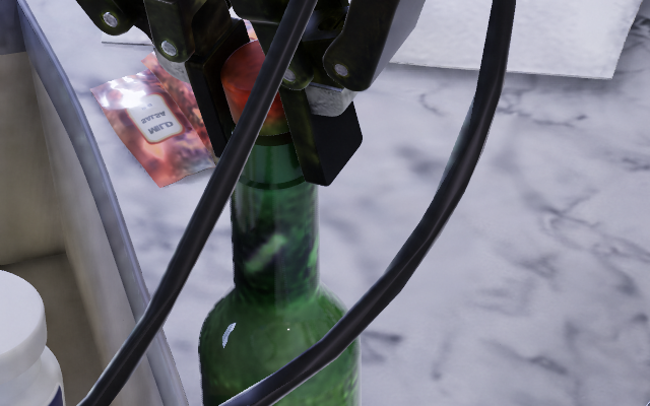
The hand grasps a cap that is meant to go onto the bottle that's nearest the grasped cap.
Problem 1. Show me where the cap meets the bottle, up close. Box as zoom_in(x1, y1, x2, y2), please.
zoom_in(180, 10, 360, 190)
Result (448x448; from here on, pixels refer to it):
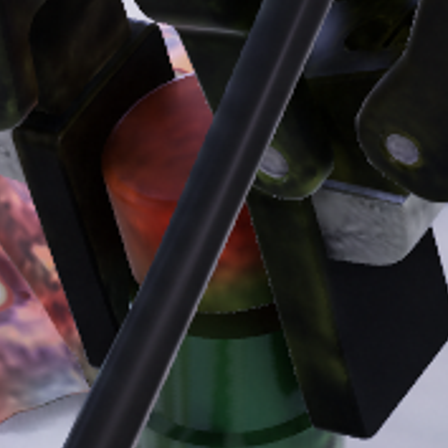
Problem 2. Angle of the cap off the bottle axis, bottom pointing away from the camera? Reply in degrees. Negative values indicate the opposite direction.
+3.7
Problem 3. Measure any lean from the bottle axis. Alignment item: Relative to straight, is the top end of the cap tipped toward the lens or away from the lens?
The top end is tipped 3.7° toward the lens.
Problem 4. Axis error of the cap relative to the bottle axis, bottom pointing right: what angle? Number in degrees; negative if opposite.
+11.4
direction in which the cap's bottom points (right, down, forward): [0.21, 0.73, 0.65]
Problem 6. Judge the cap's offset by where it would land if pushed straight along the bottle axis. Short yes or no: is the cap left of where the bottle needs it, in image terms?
No
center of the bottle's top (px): (229, 279)
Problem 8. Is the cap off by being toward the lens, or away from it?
Away from the lens, 2 mm.
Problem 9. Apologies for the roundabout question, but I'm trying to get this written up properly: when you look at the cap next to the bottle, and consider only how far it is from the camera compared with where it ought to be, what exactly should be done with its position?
Move it closer to the camera
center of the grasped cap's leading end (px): (243, 238)
